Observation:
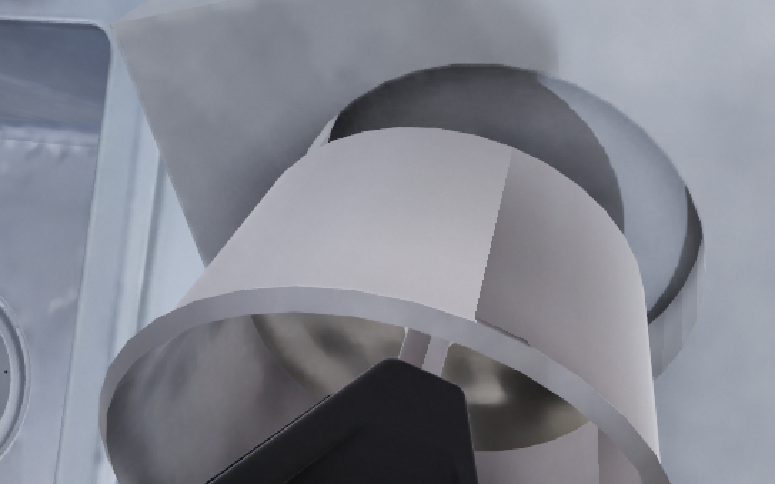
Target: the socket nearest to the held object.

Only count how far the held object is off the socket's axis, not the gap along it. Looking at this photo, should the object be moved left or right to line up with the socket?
It should be moved right.

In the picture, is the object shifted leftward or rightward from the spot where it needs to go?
It's shifted leftward.

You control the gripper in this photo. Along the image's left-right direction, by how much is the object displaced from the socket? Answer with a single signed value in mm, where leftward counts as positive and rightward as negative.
+5 mm

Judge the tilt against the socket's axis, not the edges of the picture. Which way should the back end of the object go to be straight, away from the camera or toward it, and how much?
Toward the camera, 10 degrees.

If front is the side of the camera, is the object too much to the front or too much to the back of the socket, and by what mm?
Too much to the back, 2 mm.

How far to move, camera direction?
2 mm toward the camera.
